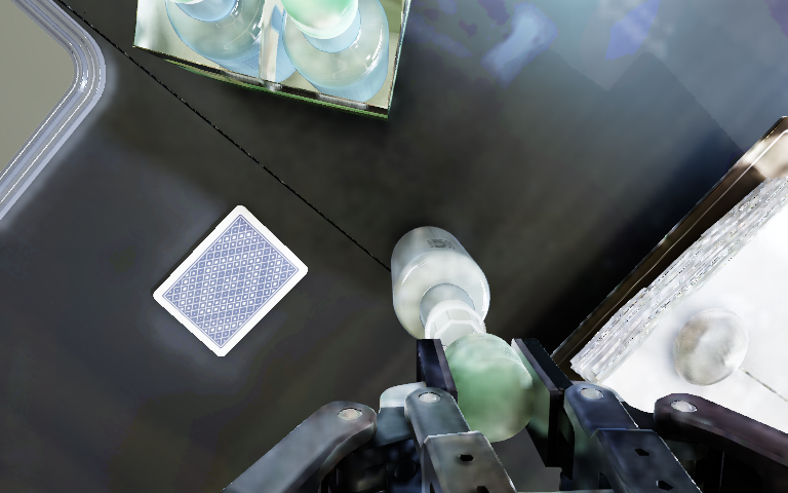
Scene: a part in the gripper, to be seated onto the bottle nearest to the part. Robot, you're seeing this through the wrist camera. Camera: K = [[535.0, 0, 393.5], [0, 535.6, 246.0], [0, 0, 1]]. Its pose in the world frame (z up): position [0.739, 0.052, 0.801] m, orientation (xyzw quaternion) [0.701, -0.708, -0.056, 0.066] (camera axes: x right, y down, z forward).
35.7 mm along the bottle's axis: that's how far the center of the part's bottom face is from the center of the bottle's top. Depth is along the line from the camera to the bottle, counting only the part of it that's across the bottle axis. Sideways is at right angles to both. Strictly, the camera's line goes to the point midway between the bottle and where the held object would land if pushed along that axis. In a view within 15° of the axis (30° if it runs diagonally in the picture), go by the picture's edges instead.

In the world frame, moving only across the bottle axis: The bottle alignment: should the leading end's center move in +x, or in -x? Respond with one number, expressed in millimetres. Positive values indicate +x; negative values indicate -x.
-4.8
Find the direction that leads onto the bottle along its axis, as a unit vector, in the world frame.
[0.00, 0.00, -1.00]
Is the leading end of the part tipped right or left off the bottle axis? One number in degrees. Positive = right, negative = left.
-1
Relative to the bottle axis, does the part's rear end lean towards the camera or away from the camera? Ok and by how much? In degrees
away, 3°
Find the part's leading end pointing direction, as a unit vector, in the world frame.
[0.03, 0.03, -1.00]
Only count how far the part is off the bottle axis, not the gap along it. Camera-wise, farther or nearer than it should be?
Nearer
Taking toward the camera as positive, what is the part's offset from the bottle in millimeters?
4.2 mm
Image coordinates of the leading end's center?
(477,370)
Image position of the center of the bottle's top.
(459,344)
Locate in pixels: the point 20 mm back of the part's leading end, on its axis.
(492,402)
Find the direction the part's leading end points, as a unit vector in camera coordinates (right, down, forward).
[-0.05, -0.20, 0.98]
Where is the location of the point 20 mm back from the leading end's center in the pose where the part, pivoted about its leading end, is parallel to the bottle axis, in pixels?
(490,400)
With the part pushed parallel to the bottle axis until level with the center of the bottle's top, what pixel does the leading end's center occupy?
(461,332)
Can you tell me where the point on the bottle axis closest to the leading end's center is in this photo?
(475,385)
